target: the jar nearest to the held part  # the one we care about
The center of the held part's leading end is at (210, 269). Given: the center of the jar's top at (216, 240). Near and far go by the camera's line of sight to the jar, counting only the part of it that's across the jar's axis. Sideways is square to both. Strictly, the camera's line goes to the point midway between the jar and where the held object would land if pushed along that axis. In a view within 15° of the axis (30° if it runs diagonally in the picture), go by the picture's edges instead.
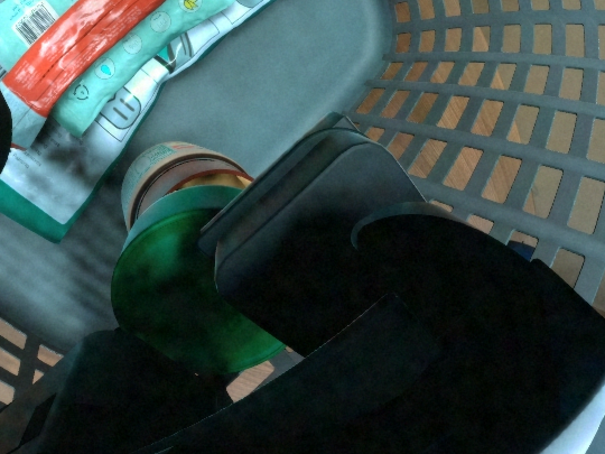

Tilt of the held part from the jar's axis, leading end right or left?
Right

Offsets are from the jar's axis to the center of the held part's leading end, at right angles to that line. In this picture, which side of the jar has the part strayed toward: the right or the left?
It has strayed toward the left.

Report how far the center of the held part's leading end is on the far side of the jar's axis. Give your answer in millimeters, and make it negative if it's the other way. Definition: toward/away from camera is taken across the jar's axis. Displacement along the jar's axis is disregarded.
1.5
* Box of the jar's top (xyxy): [144, 169, 279, 302]
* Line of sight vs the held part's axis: 30°
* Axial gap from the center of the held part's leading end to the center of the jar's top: 12.0 mm
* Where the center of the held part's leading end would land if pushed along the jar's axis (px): (201, 256)
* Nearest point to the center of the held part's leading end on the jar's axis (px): (227, 251)
